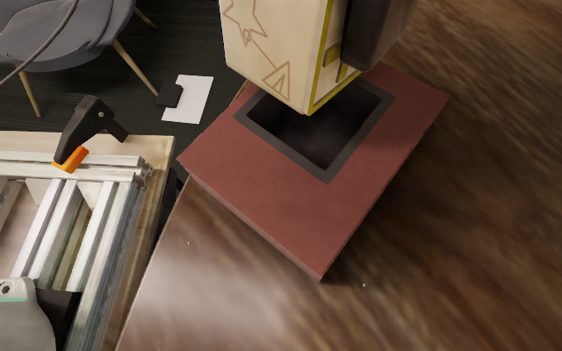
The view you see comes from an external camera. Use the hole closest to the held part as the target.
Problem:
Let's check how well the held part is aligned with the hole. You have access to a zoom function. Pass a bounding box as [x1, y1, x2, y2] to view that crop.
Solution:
[180, 0, 470, 290]
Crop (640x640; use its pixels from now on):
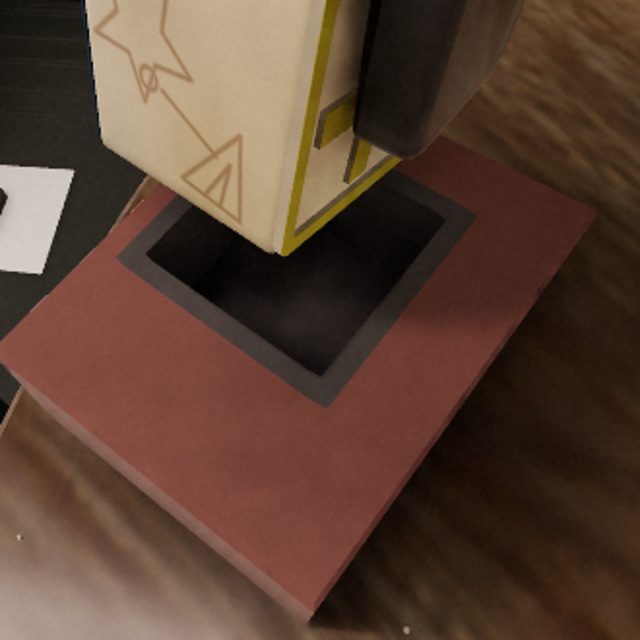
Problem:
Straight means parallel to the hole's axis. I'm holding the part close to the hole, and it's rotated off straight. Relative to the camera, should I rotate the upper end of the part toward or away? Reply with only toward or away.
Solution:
toward
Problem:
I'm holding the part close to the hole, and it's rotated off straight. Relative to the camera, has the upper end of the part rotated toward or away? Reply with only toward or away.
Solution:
away
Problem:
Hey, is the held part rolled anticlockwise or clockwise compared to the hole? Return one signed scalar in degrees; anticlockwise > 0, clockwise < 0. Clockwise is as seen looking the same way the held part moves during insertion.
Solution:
-1
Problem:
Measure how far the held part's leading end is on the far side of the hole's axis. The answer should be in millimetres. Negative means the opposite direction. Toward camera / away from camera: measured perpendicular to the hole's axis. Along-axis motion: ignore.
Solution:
6.8
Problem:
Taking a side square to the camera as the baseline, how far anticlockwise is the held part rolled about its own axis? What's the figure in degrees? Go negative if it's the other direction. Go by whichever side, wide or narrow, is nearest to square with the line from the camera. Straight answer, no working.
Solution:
-34
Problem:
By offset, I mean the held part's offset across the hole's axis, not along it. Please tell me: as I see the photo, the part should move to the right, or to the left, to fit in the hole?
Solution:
To the right
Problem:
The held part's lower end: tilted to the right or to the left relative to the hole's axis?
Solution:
left
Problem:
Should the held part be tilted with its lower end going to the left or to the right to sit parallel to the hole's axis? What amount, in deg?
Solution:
9° right
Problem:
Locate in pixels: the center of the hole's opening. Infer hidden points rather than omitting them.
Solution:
(294, 237)
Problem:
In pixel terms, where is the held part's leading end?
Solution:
(256, 150)
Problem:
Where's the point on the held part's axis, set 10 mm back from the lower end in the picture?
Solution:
(265, 78)
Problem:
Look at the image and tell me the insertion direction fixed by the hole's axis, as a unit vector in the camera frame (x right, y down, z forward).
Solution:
[0.08, 0.40, 0.91]
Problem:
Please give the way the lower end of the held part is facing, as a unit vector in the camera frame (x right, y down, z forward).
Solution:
[-0.08, 0.57, 0.82]
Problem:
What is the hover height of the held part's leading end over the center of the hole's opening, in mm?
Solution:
10.0
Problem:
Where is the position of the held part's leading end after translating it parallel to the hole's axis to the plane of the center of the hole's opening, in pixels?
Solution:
(258, 200)
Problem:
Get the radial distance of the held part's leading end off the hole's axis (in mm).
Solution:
8.5
